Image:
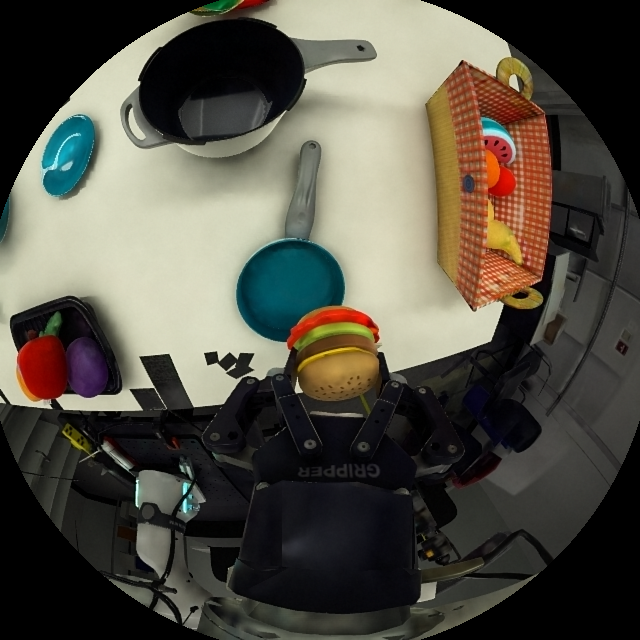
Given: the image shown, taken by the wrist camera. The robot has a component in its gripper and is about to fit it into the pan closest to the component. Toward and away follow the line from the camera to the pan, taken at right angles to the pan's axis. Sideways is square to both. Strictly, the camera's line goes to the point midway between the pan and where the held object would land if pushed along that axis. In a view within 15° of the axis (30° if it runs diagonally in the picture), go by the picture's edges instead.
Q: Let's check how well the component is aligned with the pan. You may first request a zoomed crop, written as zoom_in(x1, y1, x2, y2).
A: zoom_in(170, 160, 440, 430)
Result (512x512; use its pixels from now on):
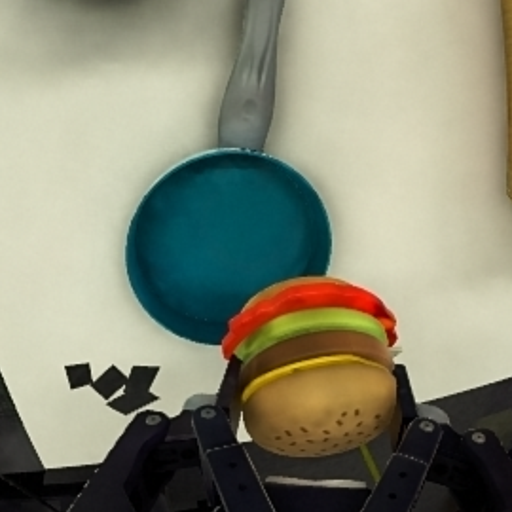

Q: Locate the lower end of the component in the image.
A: (302, 314)

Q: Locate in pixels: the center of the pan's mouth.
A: (231, 256)

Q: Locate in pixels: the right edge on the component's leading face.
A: (362, 298)

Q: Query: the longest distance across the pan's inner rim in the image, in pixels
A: 203 px

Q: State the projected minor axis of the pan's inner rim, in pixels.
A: 185 px

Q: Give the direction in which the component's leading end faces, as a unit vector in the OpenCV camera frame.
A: [-0.14, -0.80, 0.59]

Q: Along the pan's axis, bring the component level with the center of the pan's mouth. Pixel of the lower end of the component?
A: (277, 272)

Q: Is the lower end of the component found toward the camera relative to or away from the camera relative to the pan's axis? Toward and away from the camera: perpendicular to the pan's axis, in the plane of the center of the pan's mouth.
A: away

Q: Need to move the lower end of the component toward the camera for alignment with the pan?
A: yes

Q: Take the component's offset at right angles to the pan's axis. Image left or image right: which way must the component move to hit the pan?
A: Image left

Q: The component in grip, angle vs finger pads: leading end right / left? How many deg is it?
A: left, 13 degrees

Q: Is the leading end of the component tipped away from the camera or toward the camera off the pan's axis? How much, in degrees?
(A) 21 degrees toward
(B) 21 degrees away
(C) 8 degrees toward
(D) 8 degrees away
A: A
